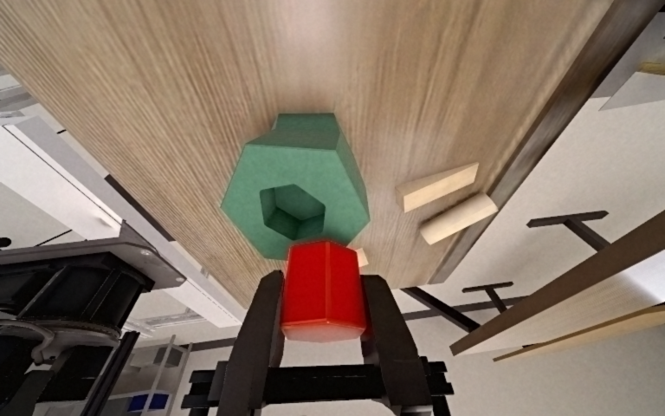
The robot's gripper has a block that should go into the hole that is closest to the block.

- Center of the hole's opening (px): [293, 214]
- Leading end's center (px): [324, 257]
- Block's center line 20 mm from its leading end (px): [324, 291]
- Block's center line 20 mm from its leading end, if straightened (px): [319, 285]
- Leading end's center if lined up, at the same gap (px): [287, 226]
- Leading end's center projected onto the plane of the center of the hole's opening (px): [326, 243]
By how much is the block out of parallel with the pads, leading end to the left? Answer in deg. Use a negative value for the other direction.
0
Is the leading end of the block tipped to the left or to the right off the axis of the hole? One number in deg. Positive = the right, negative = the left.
-11
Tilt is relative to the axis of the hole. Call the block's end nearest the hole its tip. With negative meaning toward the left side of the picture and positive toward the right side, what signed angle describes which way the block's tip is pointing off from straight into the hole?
-11°
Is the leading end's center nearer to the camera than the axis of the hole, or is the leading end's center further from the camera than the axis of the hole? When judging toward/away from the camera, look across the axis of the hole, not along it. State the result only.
Further
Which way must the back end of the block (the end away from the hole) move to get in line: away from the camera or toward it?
Toward it
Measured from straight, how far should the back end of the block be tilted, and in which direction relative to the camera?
14°, toward the camera
